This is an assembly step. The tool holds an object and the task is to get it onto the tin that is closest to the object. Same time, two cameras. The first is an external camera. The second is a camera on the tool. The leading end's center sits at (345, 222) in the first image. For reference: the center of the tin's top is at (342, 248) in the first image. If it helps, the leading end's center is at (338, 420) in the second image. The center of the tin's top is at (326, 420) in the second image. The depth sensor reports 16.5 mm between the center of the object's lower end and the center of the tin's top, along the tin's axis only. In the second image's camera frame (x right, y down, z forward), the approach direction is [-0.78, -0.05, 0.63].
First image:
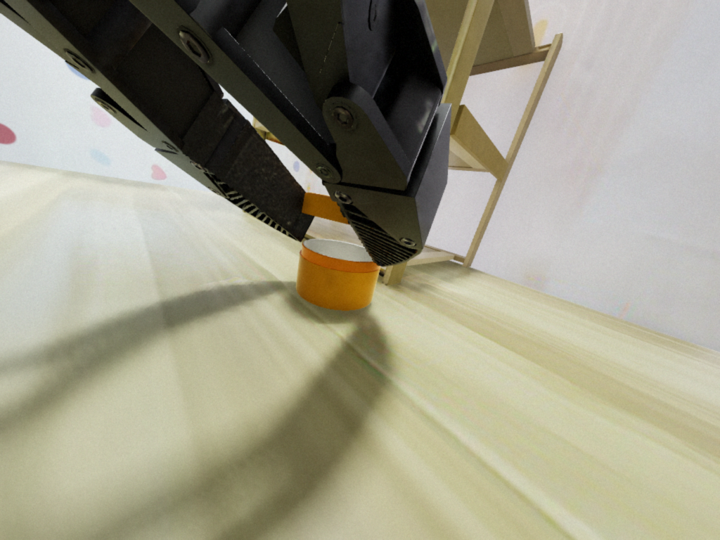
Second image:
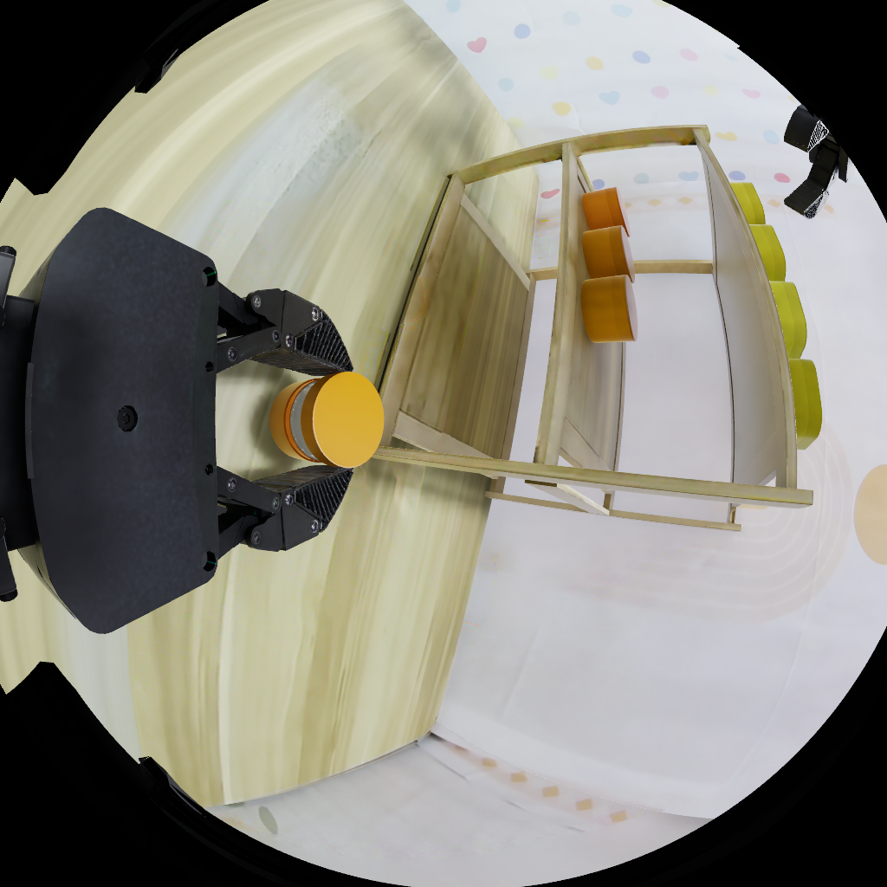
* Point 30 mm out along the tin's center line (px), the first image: (351, 200)
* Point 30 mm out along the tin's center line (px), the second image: (356, 420)
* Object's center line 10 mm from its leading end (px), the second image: (350, 419)
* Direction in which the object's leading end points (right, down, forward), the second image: [-0.84, -0.03, 0.55]
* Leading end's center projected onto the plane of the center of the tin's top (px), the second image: (323, 420)
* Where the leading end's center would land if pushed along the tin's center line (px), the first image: (340, 249)
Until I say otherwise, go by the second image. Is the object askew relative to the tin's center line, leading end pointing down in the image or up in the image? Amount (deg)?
Down, 0.6°
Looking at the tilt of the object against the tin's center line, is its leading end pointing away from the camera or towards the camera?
Towards
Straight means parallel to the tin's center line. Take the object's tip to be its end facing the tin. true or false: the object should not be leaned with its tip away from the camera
false
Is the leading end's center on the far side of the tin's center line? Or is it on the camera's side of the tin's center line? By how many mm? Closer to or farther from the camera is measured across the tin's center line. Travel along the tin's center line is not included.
Camera's side, 2.1 mm
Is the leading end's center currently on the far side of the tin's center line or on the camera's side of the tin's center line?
Camera's side
